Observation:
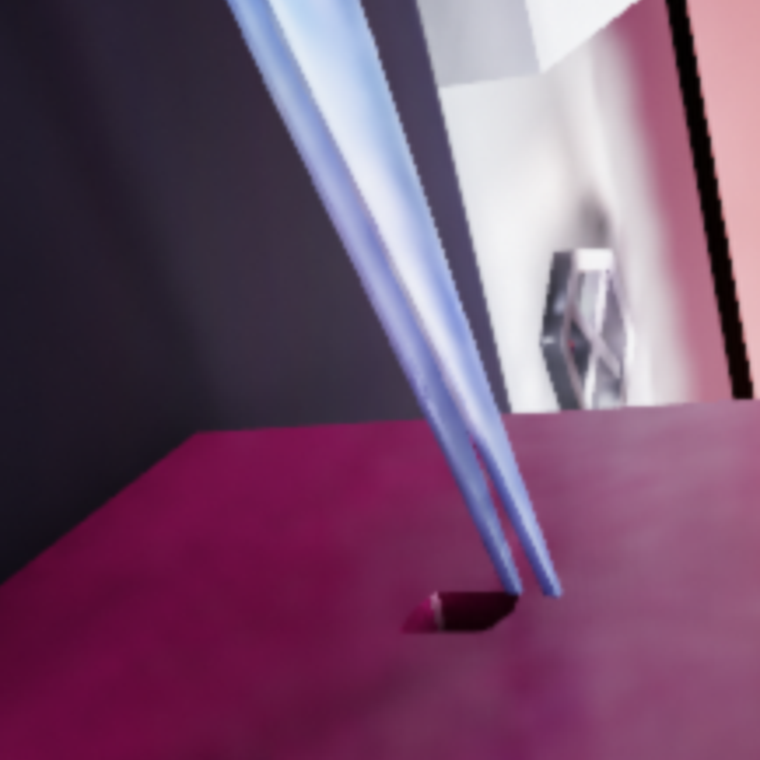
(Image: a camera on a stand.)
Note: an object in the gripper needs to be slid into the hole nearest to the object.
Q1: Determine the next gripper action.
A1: Tilt the object's back end 8° right and 5° away from the camera, pivoting on its leading end. Move the object 5 mm left and 2 mm away from the camera. Then slide it straight in.
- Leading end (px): (534, 592)
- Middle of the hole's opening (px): (462, 611)
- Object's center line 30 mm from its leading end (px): (369, 177)
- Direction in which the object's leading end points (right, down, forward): [0.33, 0.80, 0.50]
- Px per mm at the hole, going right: 14.8
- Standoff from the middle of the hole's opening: 1 mm
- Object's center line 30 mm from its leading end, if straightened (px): (434, 145)
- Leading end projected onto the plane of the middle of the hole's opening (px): (538, 609)
